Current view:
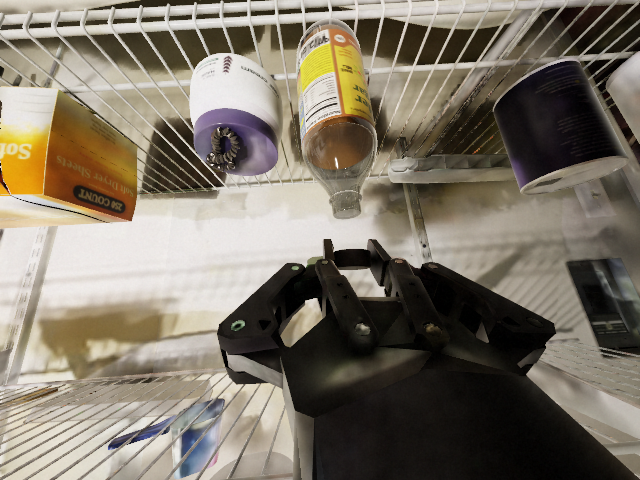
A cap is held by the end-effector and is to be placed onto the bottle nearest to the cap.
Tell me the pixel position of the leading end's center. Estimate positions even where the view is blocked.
[351, 252]
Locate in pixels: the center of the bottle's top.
[347, 214]
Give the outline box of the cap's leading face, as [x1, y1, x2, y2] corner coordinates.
[332, 248, 370, 255]
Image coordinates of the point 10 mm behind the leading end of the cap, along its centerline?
[351, 264]
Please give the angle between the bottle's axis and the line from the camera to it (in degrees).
69.0
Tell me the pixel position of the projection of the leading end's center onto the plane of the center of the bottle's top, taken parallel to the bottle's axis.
[346, 213]
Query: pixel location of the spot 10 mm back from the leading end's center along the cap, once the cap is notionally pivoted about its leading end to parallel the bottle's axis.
[352, 264]
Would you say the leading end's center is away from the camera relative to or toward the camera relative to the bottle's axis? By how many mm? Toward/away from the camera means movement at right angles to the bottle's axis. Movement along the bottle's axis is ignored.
Can't tell exactly from this view: probably between 7.0 mm toward and 4.0 mm away. I'd look again from closer, or from another side.
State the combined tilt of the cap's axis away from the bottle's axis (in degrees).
3.3
